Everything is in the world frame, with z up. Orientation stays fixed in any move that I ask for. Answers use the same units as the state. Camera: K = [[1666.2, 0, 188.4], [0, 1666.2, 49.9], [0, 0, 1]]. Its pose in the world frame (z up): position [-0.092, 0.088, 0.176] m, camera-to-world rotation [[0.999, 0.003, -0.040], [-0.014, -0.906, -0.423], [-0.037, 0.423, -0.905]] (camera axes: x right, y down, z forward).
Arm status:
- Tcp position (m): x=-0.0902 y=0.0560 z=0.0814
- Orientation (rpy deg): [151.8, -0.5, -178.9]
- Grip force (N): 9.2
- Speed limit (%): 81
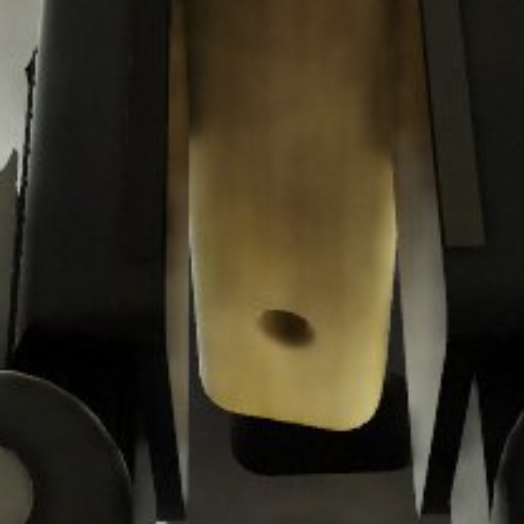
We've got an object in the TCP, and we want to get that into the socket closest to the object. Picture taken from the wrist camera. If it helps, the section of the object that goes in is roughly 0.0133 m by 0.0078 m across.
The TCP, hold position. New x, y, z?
x=-0.0902 y=0.0560 z=0.0814

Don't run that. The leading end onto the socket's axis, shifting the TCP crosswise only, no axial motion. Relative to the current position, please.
x=0.0025 y=0.0001 z=-0.0003
